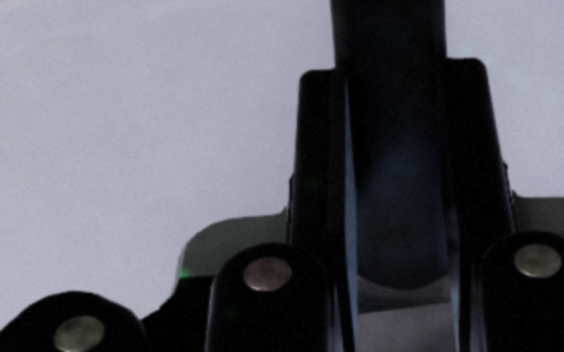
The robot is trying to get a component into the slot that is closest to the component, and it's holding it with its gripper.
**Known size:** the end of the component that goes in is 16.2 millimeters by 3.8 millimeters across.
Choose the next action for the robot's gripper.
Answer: Turn the component 11° counterclockwise, as seen from its back end. Then slide it straight in.

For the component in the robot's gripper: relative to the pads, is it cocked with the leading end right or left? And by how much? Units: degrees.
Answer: 0°

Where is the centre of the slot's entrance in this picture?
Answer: x=394, y=291

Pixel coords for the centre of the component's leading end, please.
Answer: x=403, y=287

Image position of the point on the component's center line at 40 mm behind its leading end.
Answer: x=391, y=60

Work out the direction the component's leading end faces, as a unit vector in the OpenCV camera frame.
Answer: [0.02, 0.78, 0.63]

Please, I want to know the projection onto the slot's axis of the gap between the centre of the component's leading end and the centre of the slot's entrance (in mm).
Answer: 2.2 mm

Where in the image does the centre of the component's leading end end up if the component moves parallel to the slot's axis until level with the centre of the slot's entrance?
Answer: x=404, y=297

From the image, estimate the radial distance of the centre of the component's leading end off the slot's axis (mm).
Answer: 2.3 mm
